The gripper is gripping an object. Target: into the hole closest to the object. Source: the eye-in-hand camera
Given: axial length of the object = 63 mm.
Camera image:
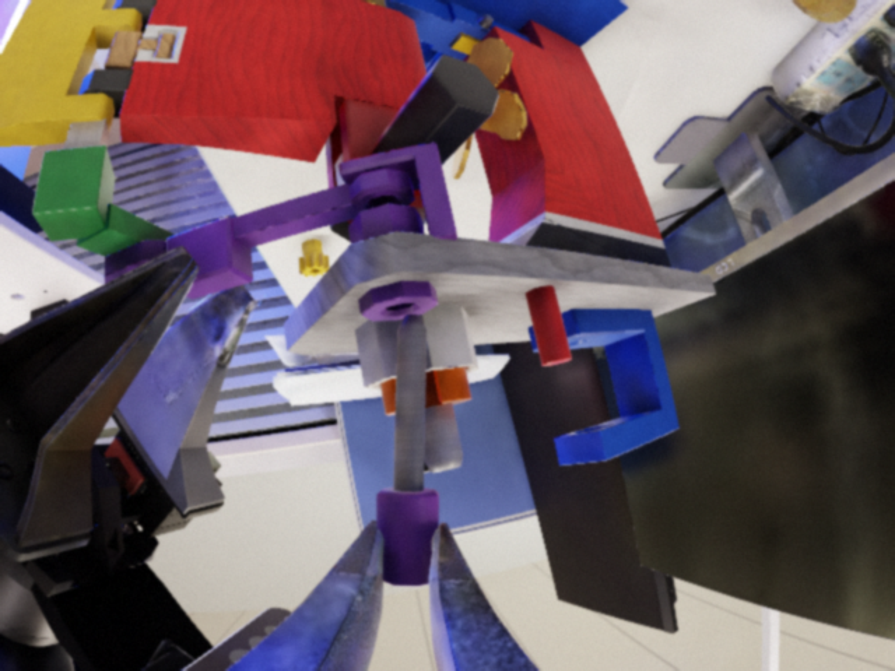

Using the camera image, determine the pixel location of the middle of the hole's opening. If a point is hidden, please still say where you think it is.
(400, 309)

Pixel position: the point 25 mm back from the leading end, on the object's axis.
(409, 420)

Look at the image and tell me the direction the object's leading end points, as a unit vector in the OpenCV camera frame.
[0.01, -0.98, 0.21]

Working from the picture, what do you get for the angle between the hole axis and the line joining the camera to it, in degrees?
74

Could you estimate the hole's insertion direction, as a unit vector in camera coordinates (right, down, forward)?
[-0.19, -0.96, 0.20]

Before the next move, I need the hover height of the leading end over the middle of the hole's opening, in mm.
2

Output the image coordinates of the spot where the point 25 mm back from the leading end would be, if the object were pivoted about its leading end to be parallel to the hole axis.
(431, 418)

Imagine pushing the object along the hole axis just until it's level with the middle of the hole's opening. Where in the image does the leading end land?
(411, 307)

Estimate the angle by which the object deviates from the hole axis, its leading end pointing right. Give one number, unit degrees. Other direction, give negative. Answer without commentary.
12

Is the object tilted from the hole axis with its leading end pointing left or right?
right

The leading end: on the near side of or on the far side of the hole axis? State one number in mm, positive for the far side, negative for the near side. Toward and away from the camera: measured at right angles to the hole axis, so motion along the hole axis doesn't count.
-1

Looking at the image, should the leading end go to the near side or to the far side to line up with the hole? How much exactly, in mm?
1 mm to the far side

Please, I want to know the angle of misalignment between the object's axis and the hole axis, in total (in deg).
12
